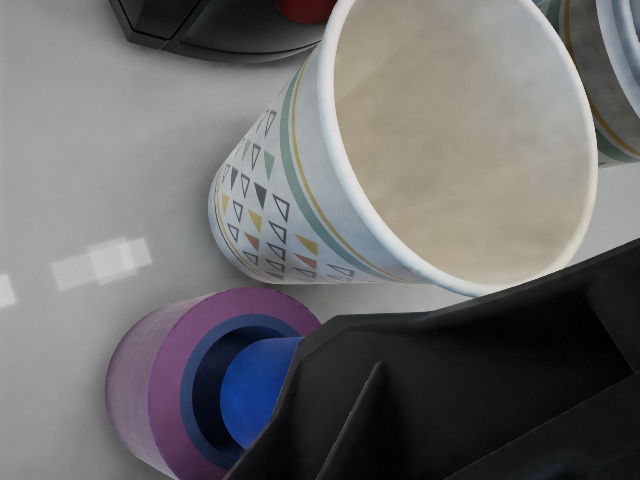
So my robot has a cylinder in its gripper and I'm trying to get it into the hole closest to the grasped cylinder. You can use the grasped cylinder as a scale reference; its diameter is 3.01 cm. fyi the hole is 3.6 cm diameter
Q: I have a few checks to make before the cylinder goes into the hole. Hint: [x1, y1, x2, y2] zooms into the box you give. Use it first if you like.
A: [150, 220, 410, 480]
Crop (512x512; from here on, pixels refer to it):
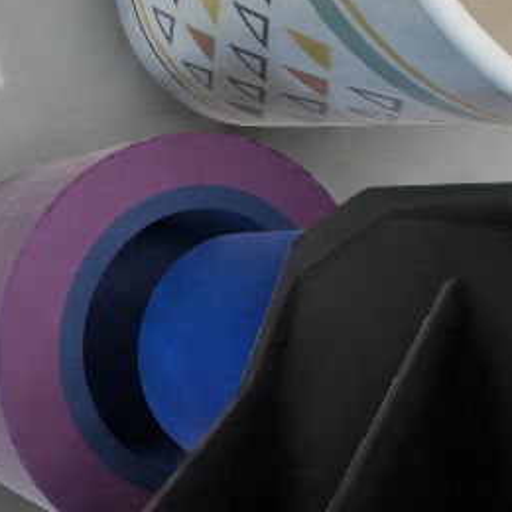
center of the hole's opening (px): (205, 337)
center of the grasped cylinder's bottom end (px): (236, 345)
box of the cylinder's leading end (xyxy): [136, 233, 327, 460]
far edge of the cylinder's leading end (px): (327, 356)
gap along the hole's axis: 7.1 mm
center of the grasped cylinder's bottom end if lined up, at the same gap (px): (227, 340)
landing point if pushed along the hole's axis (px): (215, 342)

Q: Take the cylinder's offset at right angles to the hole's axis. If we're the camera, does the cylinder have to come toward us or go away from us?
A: toward us

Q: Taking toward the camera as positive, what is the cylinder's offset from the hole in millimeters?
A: -1.6 mm

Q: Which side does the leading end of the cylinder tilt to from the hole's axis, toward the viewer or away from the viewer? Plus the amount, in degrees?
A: toward, 4°

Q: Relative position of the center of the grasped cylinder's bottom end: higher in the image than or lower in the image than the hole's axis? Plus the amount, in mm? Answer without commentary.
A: lower, 0.5 mm
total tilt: 4°
